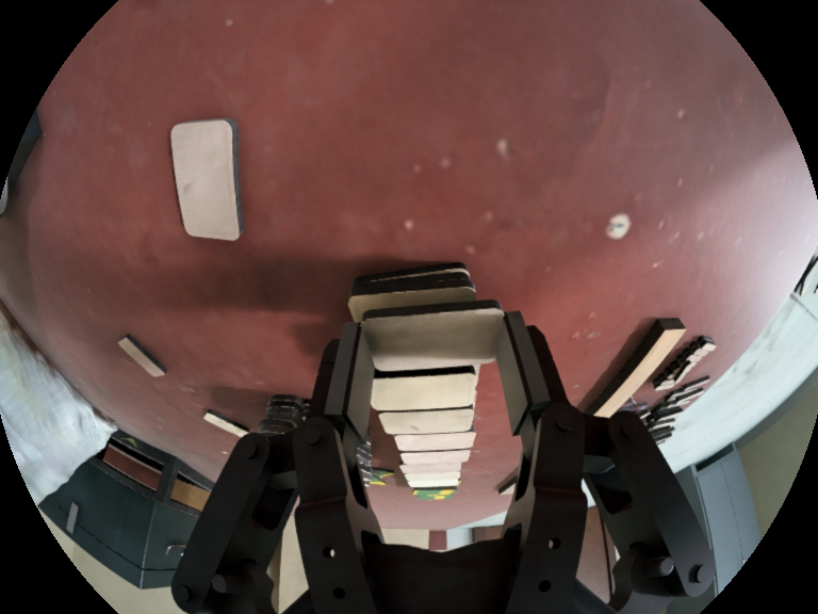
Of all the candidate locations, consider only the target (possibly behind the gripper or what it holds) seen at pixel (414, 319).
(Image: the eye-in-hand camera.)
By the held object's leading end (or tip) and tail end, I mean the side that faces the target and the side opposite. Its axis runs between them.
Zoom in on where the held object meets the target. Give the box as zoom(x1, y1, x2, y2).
zoom(310, 180, 590, 460)
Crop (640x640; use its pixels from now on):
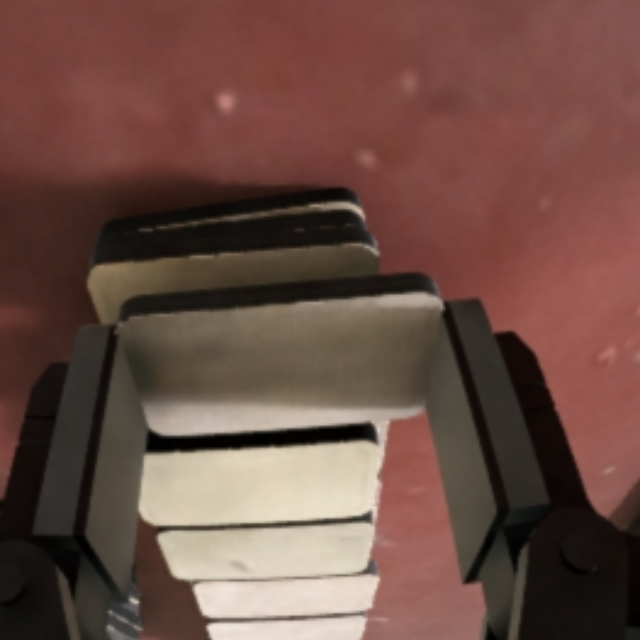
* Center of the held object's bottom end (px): (282, 350)
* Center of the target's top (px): (238, 319)
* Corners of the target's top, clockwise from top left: (79, 266), (382, 241), (375, 364), (120, 381)
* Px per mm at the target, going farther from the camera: 4.1
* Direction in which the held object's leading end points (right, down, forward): [0.02, -0.66, 0.75]
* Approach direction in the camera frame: [0.02, -0.68, 0.73]
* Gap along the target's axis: 9.3 mm
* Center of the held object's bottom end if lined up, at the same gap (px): (237, 360)
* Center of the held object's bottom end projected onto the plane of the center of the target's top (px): (279, 309)
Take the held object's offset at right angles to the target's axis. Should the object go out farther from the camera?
Yes
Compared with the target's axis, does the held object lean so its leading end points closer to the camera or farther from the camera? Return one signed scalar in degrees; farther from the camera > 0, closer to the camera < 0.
1
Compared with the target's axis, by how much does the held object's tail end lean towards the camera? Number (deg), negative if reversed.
1
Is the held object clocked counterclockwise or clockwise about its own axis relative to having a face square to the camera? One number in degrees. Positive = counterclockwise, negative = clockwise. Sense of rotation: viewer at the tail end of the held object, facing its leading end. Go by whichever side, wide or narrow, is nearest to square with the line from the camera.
2
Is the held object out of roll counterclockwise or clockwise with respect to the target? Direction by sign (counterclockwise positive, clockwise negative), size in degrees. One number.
0
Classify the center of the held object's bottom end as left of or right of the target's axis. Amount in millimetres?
Right, 7.1 mm
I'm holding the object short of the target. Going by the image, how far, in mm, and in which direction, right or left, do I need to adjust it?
7.1 mm, left
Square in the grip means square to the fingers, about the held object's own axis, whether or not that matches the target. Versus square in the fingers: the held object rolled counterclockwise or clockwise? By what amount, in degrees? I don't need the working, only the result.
Counterclockwise, 1°
